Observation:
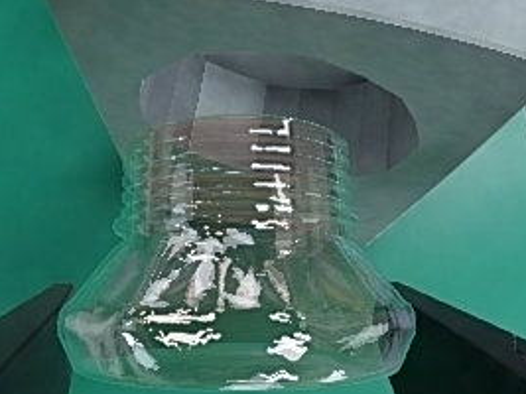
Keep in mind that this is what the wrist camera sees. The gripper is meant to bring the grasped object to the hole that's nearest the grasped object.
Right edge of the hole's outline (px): (412, 154)
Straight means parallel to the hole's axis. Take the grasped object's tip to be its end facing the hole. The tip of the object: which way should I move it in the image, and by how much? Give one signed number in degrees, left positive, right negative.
-10°
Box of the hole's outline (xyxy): [139, 50, 417, 179]
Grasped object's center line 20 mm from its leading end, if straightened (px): (217, 250)
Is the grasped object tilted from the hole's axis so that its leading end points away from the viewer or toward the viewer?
Toward
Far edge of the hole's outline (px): (265, 175)
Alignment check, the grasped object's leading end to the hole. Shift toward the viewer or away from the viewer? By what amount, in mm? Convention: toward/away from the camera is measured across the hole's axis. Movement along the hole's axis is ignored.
1.2 mm toward
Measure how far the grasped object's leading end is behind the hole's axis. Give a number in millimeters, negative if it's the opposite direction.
1.2
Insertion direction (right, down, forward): [0.19, -0.96, 0.21]
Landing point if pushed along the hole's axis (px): (240, 124)
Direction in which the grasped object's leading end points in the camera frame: [0.00, -0.99, 0.15]
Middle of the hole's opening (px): (276, 128)
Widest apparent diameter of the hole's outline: 283 px
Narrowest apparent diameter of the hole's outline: 123 px
